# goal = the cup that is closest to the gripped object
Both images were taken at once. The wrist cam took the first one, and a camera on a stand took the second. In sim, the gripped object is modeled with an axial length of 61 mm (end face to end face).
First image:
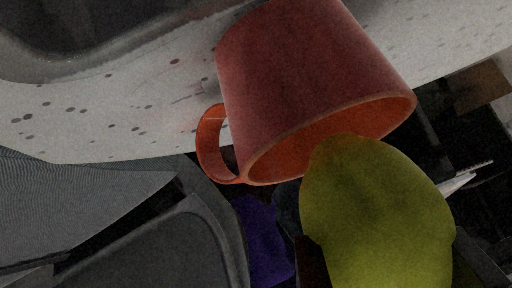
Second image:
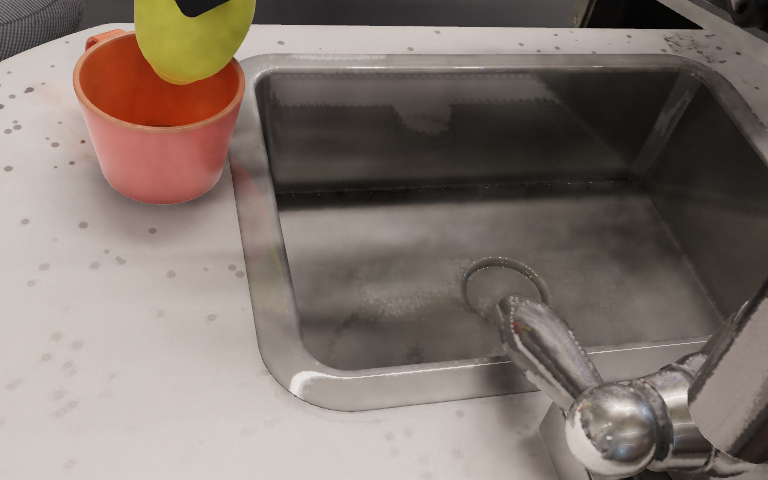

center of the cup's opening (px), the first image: (330, 143)
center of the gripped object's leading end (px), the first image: (330, 141)
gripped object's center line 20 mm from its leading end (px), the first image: (360, 198)
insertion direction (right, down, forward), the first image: [-0.38, -0.88, 0.30]
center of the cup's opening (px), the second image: (160, 76)
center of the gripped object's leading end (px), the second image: (174, 75)
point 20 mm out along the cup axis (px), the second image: (159, 26)
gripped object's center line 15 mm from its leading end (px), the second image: (183, 40)
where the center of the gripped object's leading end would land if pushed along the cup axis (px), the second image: (174, 76)
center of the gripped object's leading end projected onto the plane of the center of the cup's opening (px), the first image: (330, 139)

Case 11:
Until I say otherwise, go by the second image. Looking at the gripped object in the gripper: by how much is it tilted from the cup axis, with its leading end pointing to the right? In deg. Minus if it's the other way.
-12

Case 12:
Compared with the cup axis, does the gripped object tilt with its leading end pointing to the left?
yes
